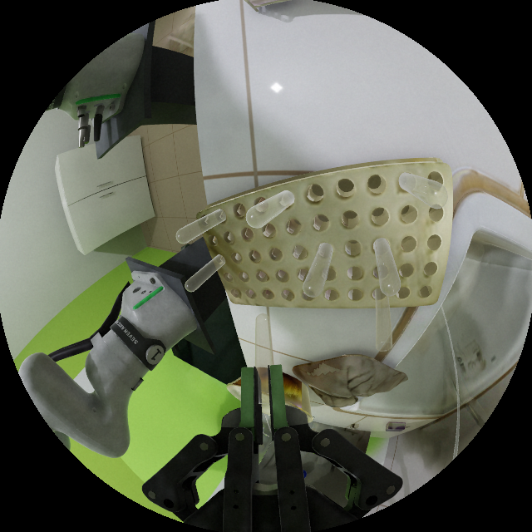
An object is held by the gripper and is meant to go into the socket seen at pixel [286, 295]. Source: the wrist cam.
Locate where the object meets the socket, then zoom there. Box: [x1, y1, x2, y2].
[210, 230, 340, 360]
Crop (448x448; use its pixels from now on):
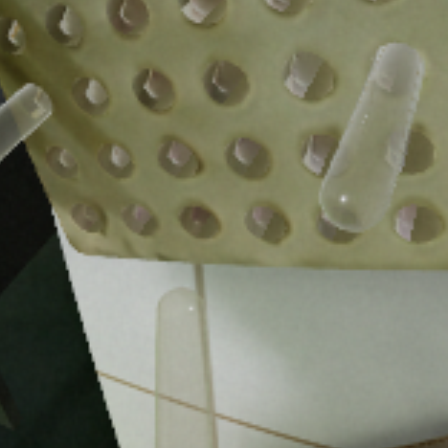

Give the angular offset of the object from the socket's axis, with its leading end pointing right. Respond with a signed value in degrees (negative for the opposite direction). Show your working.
Leading end at (180, 292)
30 mm back along its center line: (182, 404)
If it were straight, that would be at (118, 389)
The difference has a component of 62.4 px right
At about 4.86 px/mm, that's 62.4 / 4.86 = 12.8 mm
Its tail end leans asin(12.8 / 30) = 25° that way, so its leading end points left
Answer: -25

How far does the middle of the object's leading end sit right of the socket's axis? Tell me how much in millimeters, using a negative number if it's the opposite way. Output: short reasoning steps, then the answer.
Leading end at (180, 292), socket at (264, 223)
Gap along the axis ≈ 35.6 mm
Pushed straight in, it lands at (235, 201)
Its miss has a component of 36.2 px left
Scale that way ≈ 3.66 px/mm
Offset = 36.2 / 3.66 = 9.9 mm
Answer: -9.9

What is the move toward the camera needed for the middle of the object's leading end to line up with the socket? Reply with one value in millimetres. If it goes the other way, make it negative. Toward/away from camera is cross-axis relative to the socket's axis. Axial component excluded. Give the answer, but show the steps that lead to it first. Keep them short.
Leading end at (180, 292), socket at (264, 223)
Gap along the axis ≈ 35.6 mm
Pushed straight in, it lands at (235, 201)
Its miss has a component of 5.2 px toward the camera
Scale that way ≈ 2.61 px/mm
Offset = 5.2 / 2.61 = 2.0 mm
Answer: -2.0

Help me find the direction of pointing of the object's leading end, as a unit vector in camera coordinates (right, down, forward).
[-0.03, -0.60, 0.80]

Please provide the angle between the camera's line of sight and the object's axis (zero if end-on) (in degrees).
52
